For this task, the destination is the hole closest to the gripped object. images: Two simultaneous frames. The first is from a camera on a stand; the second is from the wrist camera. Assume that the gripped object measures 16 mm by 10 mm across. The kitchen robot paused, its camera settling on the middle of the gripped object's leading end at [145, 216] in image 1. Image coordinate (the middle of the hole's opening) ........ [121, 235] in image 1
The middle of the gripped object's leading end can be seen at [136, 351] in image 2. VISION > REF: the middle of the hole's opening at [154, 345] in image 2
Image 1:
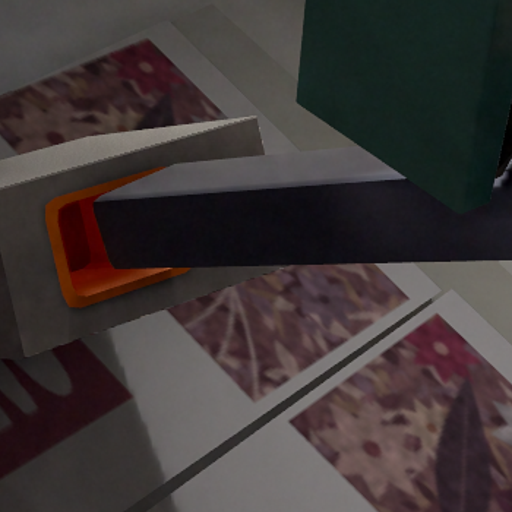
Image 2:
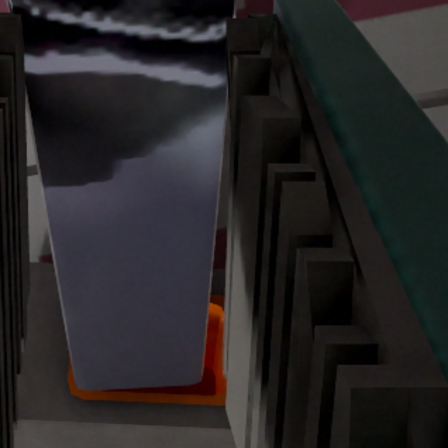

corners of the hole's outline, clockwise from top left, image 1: [54, 207], [166, 174], [186, 263], [75, 300]
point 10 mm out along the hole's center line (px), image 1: [166, 233]
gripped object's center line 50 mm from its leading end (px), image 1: [410, 199]
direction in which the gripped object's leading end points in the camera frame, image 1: [-0.60, 0.06, 0.80]
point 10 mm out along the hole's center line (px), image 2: [155, 314]
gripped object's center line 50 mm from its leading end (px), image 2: [128, 141]
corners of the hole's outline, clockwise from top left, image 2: [86, 298], [225, 303], [226, 396], [80, 389]
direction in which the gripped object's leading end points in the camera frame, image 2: [0.05, 0.60, 0.80]
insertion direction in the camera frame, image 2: [0.04, 0.60, 0.80]
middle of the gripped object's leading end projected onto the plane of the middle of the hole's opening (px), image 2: [136, 360]
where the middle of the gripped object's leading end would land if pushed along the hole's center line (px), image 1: [131, 216]
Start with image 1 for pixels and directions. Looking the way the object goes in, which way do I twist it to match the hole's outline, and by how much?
Clockwise, 5°
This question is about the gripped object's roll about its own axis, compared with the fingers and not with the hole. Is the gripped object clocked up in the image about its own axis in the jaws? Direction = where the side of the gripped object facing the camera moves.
no
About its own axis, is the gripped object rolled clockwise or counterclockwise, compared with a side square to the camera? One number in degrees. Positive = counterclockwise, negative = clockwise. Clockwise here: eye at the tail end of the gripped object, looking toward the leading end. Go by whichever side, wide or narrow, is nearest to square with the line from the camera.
17
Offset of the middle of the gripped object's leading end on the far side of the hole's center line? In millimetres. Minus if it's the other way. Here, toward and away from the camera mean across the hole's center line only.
1.7
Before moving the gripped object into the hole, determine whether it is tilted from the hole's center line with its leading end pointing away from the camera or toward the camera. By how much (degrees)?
toward, 1 degree
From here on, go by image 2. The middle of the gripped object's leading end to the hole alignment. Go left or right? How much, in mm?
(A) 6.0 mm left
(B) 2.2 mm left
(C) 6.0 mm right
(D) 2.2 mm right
D
